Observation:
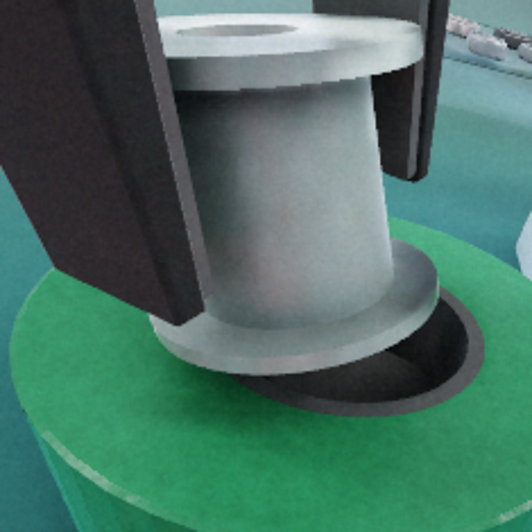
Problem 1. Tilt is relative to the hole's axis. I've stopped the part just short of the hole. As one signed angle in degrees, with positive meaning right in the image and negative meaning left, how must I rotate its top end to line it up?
13°
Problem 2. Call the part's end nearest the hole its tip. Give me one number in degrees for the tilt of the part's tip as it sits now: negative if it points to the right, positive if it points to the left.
-13°
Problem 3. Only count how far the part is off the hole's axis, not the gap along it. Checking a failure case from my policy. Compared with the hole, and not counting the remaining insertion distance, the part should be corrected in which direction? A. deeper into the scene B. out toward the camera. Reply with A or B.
A
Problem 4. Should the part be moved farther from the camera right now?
Yes
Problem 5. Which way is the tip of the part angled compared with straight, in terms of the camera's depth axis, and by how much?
Toward the camera, 5°
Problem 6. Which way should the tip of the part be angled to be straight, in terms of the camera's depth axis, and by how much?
Away from the camera, 5°
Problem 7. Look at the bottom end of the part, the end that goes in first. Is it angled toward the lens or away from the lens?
toward
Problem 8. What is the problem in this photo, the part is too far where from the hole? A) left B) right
A
